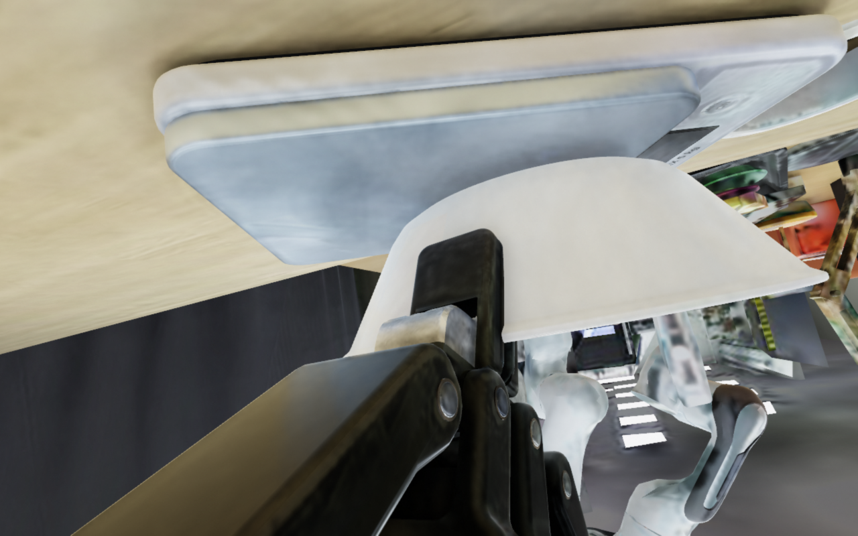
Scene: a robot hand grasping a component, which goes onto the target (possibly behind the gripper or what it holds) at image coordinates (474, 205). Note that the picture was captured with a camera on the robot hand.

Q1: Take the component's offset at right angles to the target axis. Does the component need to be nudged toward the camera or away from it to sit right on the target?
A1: Away from it
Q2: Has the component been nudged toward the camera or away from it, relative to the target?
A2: Toward it
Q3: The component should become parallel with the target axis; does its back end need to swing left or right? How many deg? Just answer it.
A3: 0°
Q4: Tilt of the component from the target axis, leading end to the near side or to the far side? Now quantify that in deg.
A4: 1° to the near side
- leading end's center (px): (526, 204)
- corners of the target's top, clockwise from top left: (306, 136), (726, 89), (540, 233), (354, 260)
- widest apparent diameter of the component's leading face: 248 px
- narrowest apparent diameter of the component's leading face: 61 px
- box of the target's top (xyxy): [306, 89, 726, 260]
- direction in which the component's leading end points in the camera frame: [-0.18, -0.97, 0.15]
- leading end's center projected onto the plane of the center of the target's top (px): (522, 188)
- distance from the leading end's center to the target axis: 22.1 mm
